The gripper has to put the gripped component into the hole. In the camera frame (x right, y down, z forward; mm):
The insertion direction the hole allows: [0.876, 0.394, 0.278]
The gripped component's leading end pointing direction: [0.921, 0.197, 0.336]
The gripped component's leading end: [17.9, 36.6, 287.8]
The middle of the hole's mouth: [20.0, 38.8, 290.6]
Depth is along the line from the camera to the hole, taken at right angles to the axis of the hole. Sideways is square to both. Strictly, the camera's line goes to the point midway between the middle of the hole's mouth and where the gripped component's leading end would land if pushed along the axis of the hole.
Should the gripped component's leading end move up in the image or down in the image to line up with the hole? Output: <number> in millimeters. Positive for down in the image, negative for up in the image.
+1
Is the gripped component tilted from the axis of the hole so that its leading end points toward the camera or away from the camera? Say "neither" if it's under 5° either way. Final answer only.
neither
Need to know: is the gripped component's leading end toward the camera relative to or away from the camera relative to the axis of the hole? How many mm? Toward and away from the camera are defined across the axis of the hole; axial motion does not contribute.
toward, 2 mm
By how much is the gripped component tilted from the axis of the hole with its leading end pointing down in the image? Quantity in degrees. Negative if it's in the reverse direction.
-12
